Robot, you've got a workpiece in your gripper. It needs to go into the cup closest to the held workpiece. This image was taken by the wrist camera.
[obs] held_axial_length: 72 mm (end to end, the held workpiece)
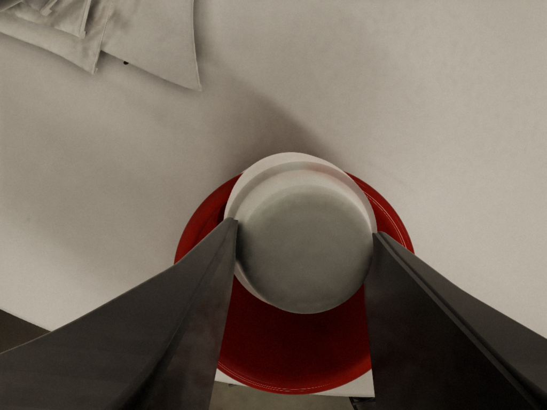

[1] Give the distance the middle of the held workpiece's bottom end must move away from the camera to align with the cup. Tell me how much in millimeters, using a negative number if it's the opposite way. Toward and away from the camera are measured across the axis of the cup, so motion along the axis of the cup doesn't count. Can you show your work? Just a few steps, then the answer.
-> Leading end at (290, 215), cup at (296, 285)
Gap along the axis ≈ 3.3 mm
Pushed straight in, it lands at (290, 213)
Its miss has a component of 71.7 px closer to the camera
Scale that way ≈ 2.62 px/mm
Offset = 71.7 / 2.62 = 27.4 mm
Final answer: 27.4
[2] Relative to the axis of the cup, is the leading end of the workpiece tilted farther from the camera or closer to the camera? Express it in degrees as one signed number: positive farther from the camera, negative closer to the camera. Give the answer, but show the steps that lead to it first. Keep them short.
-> If it were straight, the workpiece would be seen about 13° from end-on
It's seen about 12° from end-on
Its rear end leans 13 - 12 = 1° closer to the camera, so its leading end points farther from the camera
Final answer: 1
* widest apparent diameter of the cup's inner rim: 222 px
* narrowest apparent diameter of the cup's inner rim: 209 px
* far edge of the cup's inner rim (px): (311, 385)
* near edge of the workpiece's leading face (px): (281, 152)
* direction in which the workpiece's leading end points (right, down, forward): [-0.01, -0.18, 0.98]
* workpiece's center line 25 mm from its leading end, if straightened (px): (293, 234)
